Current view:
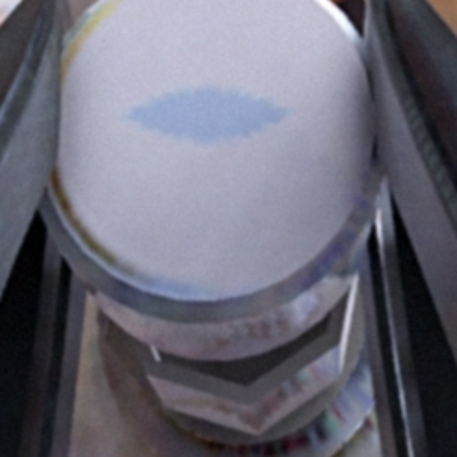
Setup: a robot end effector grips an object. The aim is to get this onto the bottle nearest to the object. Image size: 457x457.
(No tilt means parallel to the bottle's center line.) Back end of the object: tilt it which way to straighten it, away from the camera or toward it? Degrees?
Away from the camera, 5°
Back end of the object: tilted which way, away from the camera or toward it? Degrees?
Toward the camera, 5°
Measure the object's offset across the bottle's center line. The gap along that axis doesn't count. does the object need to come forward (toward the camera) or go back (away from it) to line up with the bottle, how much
forward, 5.1 mm
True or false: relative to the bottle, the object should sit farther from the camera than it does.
False
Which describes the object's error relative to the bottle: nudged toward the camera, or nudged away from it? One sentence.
It's nudged away from the camera.
